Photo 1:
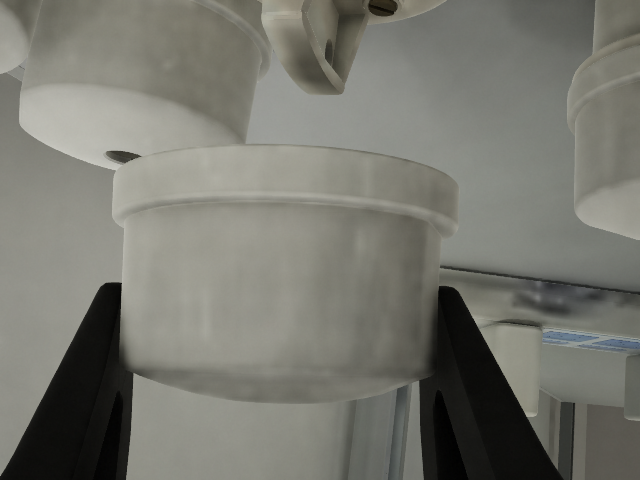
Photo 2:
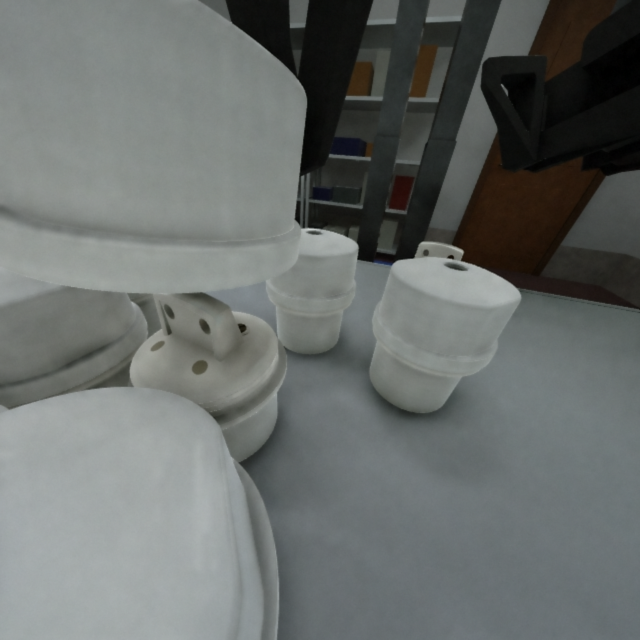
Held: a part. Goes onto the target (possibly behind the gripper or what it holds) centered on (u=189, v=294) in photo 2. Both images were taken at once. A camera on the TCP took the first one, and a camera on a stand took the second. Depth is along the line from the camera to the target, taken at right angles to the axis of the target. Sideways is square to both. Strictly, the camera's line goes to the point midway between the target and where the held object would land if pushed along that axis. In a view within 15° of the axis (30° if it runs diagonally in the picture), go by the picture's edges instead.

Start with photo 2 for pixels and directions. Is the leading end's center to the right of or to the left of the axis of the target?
Right

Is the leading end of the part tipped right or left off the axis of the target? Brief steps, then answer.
Leading end at (179, 236)
30 mm back along its center line: (149, 16)
If it were straight, that would be at (119, 9)
The difference has a component of 31.7 px right
At about 9.43 px/mm, that's 31.7 / 9.43 = 3.4 mm
Its rear end leans asin(3.4 / 30) = 7° that way, so its leading end points left
=> Left

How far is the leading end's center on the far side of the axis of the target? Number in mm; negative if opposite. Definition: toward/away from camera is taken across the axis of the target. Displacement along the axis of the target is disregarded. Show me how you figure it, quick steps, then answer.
Photo 2: leading end at (179, 236), target at (189, 294)
Photo 1: leading end at (288, 189), target at (304, 72)
Let g be the gap along the axis, d the offset away from photo 2's camera, and s the offset to the right in photo 2
s ≈ 1.2 mm
In photo 2 it looks 12.3 mm out along the axis: 0.9 g + 0.44 d = 12.3
In photo 1 it looks 17.3 mm out along the axis: 0.9 g - 0.42 d + 0.1 s = 17.3
Solving: g = 16.4 mm, d = -5.7 mm
=> -5.7
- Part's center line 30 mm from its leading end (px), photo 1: (280, 393)
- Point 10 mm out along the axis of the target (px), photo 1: (296, 135)
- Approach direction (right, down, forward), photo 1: [0.12, -0.96, 0.24]
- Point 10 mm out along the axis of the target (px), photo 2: (179, 257)
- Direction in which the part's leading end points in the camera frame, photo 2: [-0.20, 0.82, 0.54]
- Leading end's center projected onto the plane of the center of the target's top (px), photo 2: (197, 303)
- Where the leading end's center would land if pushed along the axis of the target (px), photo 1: (301, 88)
